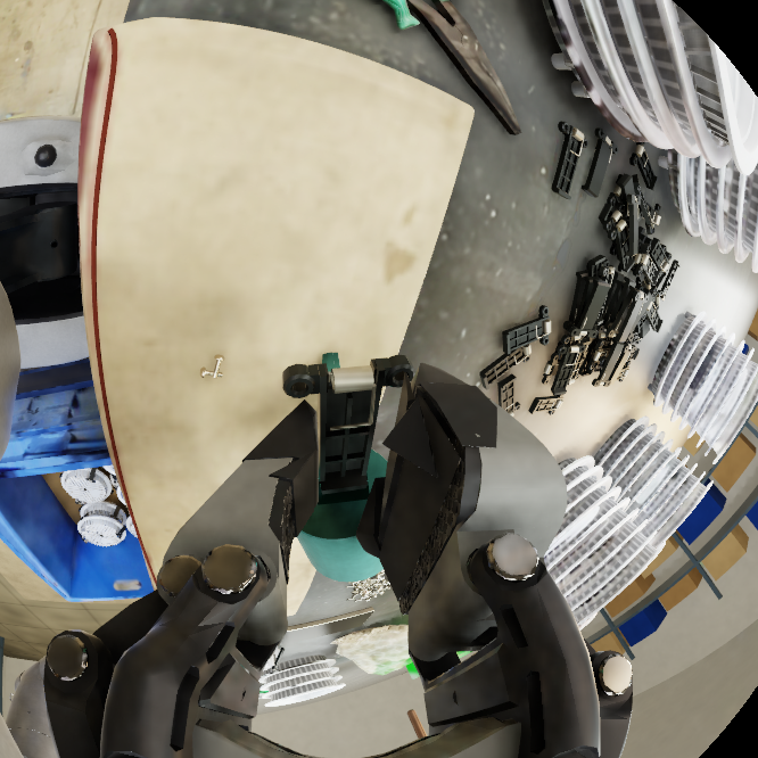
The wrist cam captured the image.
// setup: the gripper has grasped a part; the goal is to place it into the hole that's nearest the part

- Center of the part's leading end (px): (342, 482)
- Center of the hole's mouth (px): (337, 487)
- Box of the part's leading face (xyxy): [318, 470, 367, 494]
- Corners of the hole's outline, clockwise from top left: (307, 475), (366, 468), (370, 498), (307, 506)
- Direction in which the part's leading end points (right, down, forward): [-0.01, 0.70, 0.71]
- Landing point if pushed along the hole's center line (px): (343, 488)
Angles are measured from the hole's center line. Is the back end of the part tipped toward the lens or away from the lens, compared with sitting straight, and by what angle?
Toward the lens, 6°
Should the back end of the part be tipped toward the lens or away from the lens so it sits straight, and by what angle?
Away from the lens, 6°
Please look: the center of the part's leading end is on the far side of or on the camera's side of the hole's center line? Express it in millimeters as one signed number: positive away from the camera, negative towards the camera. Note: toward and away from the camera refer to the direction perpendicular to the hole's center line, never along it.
-1.1
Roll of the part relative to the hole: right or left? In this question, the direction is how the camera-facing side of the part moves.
Right
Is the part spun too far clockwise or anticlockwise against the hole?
anticlockwise
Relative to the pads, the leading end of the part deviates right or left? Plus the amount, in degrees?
Left, 1°
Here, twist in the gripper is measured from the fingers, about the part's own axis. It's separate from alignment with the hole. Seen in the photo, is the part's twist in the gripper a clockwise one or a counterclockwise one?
It's a counterclockwise twist.
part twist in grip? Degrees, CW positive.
-12°
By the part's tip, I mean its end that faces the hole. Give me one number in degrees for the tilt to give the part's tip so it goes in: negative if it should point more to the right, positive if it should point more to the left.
-9°
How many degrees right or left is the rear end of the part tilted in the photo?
9° right.
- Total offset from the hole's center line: 2.2 mm
